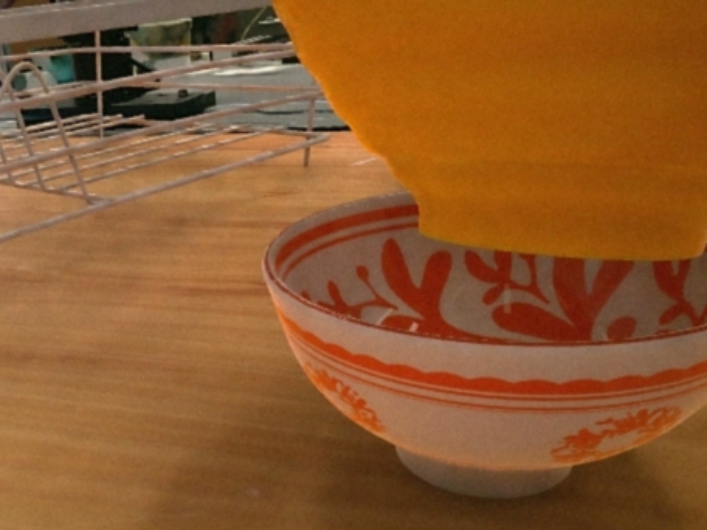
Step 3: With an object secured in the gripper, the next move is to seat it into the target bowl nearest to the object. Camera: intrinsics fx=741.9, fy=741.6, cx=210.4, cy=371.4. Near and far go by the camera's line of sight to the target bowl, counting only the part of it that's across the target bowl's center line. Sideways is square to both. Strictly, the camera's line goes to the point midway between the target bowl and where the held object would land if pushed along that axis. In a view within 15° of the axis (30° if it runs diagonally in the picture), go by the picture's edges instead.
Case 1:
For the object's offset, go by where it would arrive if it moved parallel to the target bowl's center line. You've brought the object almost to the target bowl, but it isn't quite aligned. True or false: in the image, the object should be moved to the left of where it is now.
True
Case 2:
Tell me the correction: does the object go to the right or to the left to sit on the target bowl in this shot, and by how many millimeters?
To the left, 10.8 millimeters
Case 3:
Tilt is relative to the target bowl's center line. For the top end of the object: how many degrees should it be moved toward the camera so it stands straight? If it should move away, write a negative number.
+12°
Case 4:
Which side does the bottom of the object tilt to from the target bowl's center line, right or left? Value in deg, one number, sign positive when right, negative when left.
-3
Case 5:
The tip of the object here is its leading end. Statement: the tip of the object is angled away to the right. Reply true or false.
false
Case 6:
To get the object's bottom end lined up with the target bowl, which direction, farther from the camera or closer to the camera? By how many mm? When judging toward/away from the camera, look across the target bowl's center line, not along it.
15.8 mm farther
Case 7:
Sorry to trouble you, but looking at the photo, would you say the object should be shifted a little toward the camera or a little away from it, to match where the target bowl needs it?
away
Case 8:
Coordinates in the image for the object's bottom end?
(551, 240)
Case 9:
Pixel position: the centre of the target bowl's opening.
(499, 244)
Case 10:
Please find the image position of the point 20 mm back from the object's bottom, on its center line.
(567, 143)
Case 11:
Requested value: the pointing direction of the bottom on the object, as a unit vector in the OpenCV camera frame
[-0.04, 0.95, 0.30]
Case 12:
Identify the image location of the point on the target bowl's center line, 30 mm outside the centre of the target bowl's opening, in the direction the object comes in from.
(511, 115)
